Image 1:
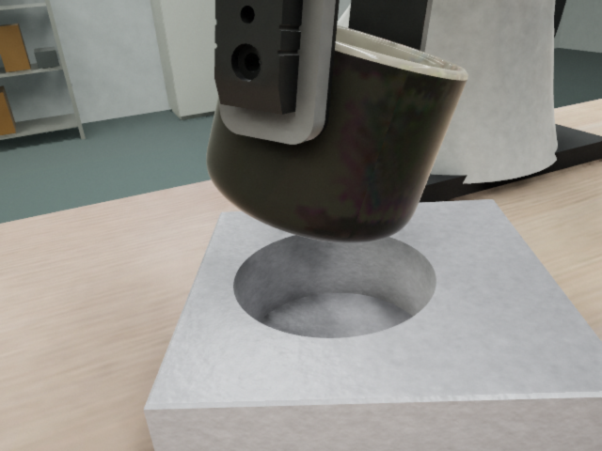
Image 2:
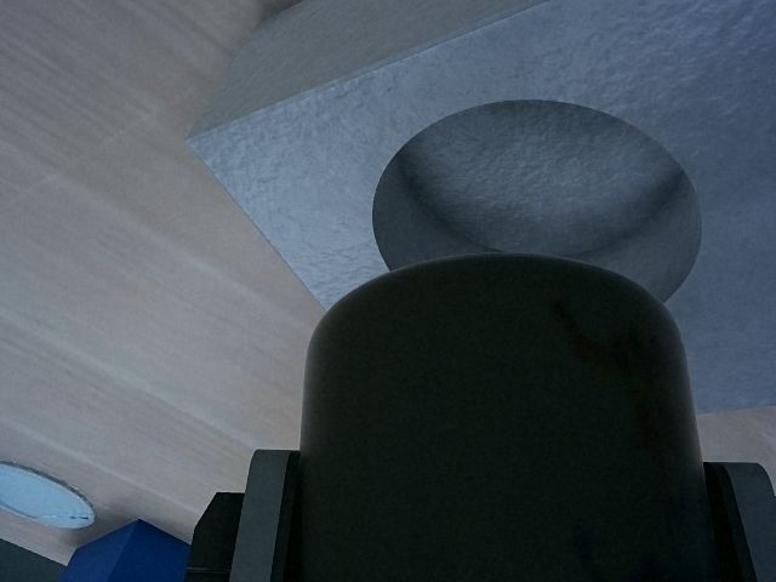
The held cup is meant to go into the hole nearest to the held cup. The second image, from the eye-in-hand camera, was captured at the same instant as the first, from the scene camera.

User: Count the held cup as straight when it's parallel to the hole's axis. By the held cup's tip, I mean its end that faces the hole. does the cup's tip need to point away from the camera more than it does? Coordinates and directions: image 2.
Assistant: yes
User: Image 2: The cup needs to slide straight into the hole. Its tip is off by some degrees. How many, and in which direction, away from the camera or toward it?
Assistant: 16 degrees, toward the camera.
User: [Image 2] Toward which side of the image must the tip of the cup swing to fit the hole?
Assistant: Right
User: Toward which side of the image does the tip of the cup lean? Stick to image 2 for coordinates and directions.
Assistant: Left
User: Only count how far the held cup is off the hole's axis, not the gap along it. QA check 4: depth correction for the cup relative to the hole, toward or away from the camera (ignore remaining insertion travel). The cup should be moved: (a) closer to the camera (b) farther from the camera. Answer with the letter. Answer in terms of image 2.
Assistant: b
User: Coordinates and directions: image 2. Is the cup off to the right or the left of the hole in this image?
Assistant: The left
